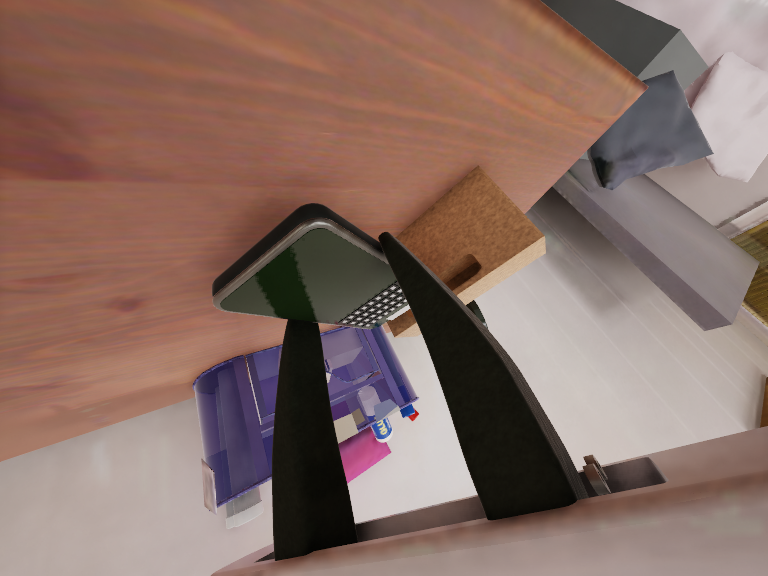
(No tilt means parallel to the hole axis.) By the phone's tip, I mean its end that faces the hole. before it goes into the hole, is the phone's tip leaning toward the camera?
yes
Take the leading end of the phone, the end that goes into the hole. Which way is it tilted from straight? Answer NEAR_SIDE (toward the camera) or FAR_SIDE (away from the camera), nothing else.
NEAR_SIDE
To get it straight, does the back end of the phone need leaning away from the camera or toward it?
Toward the camera
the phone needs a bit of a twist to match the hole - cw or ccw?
ccw
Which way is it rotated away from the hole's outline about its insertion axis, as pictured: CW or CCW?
CW
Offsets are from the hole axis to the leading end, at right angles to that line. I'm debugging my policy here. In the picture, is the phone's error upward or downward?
Downward
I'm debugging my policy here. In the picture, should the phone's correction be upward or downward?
Upward
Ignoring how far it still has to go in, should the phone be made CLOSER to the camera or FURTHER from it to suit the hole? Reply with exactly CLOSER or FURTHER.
CLOSER
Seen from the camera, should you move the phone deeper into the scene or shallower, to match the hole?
Shallower
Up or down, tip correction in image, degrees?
Up 4°
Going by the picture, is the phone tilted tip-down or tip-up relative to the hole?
tip-down
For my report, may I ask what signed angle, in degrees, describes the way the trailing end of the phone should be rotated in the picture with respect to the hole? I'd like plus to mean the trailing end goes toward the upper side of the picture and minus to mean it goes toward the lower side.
-4°
